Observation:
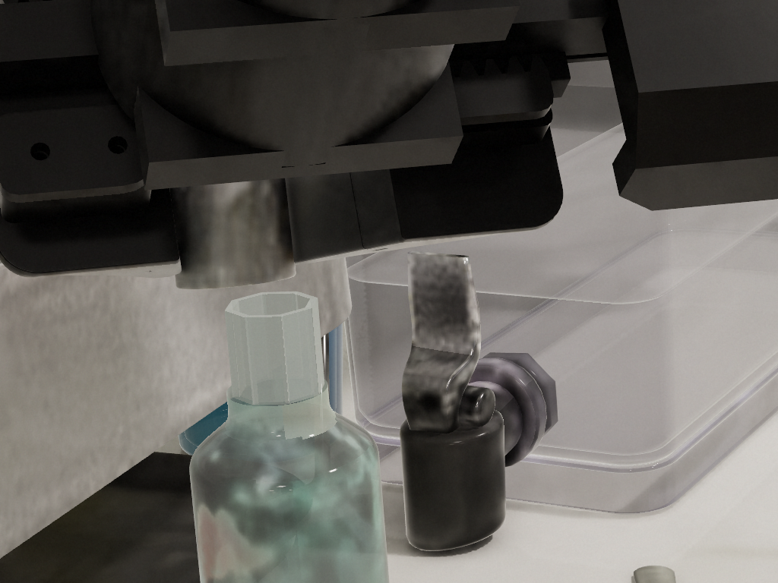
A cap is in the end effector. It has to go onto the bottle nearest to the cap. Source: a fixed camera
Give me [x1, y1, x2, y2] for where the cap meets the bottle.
[110, 120, 390, 400]
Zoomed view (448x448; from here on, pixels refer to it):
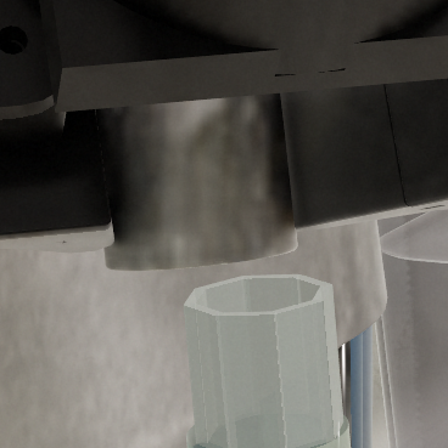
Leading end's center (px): (202,258)
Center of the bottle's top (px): (258,294)
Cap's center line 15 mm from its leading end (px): (189,133)
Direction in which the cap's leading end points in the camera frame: [0.10, 0.99, 0.10]
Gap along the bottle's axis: 4 mm
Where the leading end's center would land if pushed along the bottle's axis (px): (205,291)
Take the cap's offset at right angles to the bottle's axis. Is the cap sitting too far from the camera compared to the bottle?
Yes
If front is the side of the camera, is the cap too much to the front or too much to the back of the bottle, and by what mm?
Too much to the back, 3 mm.
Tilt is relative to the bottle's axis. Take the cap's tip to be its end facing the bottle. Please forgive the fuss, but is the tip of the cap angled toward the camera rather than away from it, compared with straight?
Yes
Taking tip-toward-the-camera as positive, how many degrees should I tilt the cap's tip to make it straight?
-10 degrees
